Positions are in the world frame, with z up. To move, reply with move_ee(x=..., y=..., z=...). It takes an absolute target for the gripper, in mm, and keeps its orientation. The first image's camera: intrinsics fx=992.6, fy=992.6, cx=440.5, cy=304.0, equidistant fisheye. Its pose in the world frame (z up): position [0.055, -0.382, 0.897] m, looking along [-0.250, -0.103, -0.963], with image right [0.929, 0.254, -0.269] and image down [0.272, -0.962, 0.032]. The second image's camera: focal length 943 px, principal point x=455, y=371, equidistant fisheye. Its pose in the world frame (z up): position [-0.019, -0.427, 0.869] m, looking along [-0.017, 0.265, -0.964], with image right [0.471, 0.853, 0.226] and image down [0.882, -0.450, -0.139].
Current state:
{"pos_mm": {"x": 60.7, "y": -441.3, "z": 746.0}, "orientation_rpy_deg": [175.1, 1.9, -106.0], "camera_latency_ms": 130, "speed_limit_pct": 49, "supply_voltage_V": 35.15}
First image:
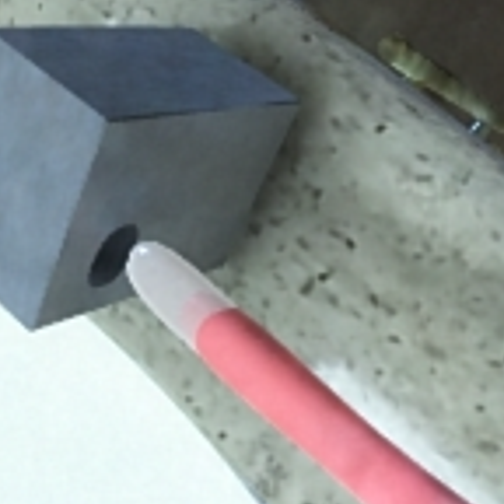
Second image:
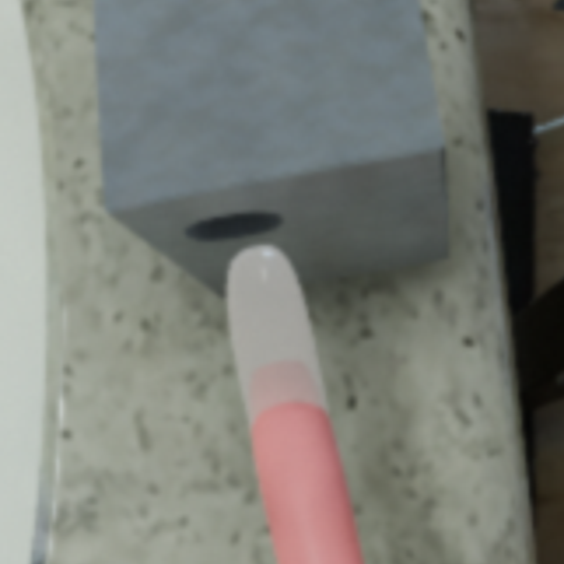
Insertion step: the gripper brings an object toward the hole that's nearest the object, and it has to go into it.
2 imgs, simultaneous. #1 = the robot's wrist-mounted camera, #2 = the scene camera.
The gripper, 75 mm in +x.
move_ee(x=135.7, y=-441.3, z=746.0)
